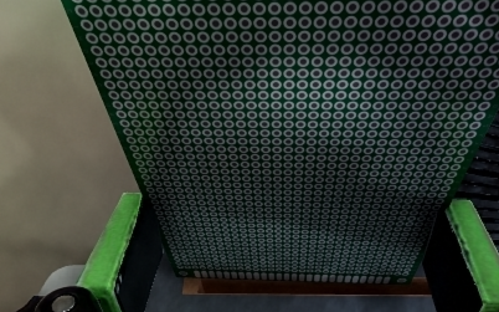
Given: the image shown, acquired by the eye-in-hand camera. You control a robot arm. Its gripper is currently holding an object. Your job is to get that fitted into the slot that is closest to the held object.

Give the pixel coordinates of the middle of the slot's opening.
(320, 286)
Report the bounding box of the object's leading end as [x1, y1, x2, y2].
[176, 273, 409, 285]
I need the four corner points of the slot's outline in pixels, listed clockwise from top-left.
(199, 277), (445, 278), (448, 295), (197, 293)
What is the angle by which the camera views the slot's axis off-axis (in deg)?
27.4 degrees
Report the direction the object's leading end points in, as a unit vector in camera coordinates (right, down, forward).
[0.05, 0.54, 0.84]
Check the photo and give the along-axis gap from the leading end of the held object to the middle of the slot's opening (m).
0.001 m
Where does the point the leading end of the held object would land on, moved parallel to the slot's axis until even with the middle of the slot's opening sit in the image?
(290, 281)
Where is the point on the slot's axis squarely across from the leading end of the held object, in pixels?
(320, 284)
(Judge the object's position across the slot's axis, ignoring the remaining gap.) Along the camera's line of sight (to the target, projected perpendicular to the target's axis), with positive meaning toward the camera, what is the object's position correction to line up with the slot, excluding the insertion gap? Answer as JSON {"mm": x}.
{"mm": 1}
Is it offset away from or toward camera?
Away
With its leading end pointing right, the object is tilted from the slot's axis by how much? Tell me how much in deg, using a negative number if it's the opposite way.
-0.8
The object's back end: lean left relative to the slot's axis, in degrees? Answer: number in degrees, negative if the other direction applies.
-0.8
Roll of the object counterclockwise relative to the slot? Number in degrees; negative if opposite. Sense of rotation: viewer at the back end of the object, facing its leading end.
-1.4
